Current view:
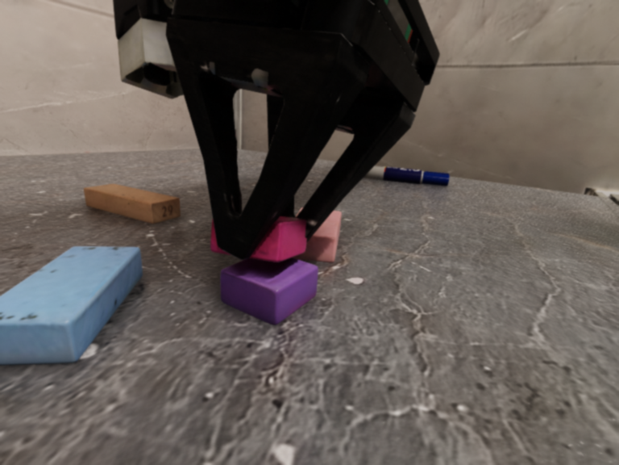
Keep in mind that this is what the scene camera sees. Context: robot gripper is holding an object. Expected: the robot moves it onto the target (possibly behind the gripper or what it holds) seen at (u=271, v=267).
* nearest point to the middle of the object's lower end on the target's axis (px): (271, 256)
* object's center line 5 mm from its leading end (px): (261, 240)
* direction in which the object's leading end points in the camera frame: [-0.09, 0.99, 0.11]
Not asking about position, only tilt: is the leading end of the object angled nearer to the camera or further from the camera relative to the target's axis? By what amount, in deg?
12° nearer
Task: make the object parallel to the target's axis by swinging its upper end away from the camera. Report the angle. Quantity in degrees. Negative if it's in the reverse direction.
-12
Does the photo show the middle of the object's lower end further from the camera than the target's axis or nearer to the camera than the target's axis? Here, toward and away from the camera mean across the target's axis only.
further
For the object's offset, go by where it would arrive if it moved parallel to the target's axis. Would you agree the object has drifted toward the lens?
No
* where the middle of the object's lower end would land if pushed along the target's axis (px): (260, 262)
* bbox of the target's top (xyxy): [218, 248, 319, 291]
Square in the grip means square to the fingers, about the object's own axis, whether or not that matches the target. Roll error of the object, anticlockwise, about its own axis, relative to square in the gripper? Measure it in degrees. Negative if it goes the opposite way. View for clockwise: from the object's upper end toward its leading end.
11
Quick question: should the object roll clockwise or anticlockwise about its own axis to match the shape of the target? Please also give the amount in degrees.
12° clockwise
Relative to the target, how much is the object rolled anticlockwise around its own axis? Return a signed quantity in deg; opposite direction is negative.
12
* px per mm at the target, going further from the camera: 1.0
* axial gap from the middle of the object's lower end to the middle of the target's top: 4.8 mm
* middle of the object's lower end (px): (260, 252)
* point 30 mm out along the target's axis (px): (273, 196)
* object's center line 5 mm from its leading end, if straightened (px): (260, 241)
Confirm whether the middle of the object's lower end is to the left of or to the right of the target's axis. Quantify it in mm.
4.5 mm left
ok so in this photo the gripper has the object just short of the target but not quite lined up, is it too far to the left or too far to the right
too far to the left
